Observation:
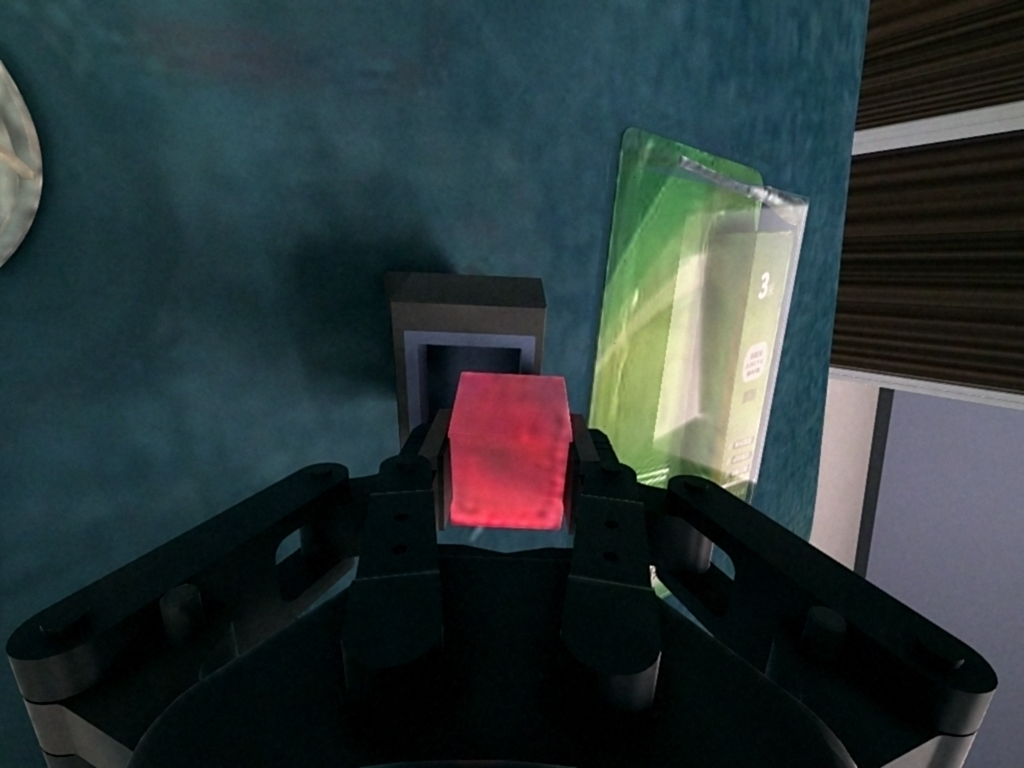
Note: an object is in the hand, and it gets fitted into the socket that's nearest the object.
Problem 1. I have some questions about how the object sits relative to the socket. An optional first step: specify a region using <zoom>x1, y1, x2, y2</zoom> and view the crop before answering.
<zoom>340, 240, 640, 540</zoom>
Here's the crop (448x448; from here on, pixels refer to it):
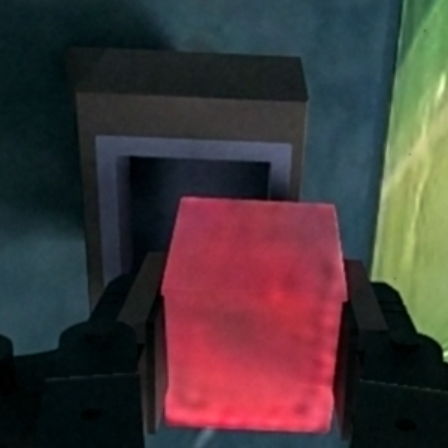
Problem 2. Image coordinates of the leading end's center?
[254, 265]
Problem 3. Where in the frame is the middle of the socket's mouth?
[193, 231]
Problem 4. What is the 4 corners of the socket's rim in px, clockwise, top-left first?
[115, 155], [271, 161], [264, 300], [121, 295]
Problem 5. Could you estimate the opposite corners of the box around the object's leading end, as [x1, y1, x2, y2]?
[181, 196, 334, 328]
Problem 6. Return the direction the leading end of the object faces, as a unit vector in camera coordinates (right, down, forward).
[0.02, -0.52, 0.85]
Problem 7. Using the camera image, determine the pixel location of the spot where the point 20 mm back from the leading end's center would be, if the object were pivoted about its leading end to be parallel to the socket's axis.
[253, 312]
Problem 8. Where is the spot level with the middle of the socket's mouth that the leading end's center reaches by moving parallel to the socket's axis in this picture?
[255, 255]
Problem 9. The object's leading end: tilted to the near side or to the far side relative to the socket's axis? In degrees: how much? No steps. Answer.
6 deg to the near side
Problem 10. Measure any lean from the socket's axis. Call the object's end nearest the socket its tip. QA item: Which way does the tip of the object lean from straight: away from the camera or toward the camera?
The tip leans 6° toward the camera.
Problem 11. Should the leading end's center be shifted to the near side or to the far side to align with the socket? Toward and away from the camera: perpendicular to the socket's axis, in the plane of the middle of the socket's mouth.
near side
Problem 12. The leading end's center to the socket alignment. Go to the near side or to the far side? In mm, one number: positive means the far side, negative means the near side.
-5
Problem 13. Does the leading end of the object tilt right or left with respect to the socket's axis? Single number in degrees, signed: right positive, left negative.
0
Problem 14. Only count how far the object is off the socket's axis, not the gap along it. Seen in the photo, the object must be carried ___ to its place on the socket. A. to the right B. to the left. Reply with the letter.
B
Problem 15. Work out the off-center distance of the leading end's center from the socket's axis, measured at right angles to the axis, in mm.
16
